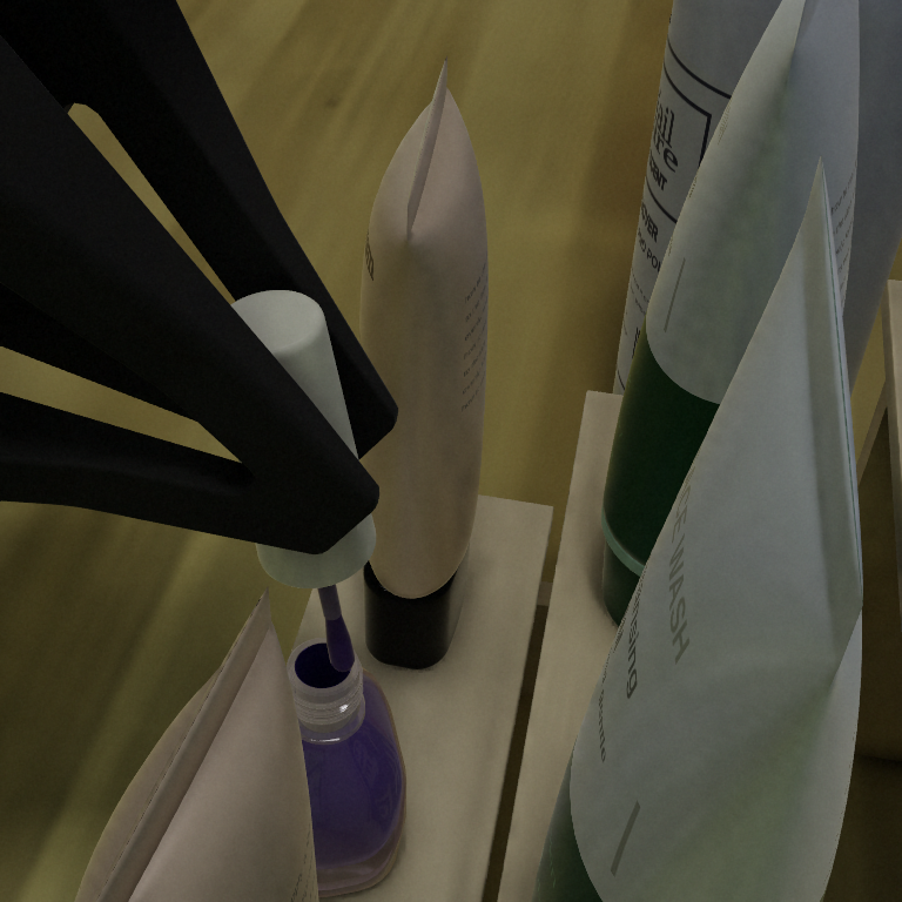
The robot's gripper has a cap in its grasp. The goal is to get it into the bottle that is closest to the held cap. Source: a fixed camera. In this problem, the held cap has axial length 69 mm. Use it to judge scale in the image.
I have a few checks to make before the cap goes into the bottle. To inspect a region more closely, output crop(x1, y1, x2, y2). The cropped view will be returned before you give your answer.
crop(220, 500, 500, 780)
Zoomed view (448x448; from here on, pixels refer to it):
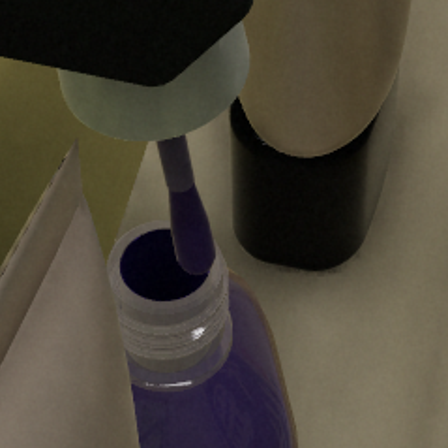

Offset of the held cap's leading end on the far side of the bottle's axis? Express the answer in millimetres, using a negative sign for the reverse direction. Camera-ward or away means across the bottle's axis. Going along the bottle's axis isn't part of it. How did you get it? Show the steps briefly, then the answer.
Leading end at (198, 263), bottle at (165, 263)
Gap along the axis ≈ 6.0 mm
Pushed straight in, it lands at (199, 299)
Its miss has a component of 37.9 px to the near side
Scale that way ≈ 8.01 px/mm
Offset = 37.9 / 8.01 = 4.7 mm
So: -4.7

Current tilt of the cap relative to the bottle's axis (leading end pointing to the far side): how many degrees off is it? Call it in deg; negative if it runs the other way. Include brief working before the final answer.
If it were straight, the cap would be seen about 37° from end-on
It's seen about 40° from end-on
Its top leans 40 - 37 = 3° to the far side, so its leading end points to the near side
So: -3

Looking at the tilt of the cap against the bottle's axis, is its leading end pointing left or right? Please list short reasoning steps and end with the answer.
Leading end at (198, 263)
20 mm back along its center line: (168, 128)
If it were straight, that would be at (194, 132)
The difference has a component of 25.1 px left
At about 10.77 px/mm, that's 25.1 / 10.77 = 2.3 mm
Its top leans asin(2.3 / 20) = 7° that way, so its leading end points right
So: right

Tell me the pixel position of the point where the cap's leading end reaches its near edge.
(199, 279)

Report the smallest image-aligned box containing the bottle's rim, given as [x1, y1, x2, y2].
[120, 228, 208, 300]

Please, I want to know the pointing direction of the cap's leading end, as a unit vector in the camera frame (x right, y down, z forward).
[0.09, 0.73, 0.67]

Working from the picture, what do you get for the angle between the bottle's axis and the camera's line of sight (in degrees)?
37

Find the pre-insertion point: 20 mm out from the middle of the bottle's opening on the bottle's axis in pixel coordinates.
(158, 137)
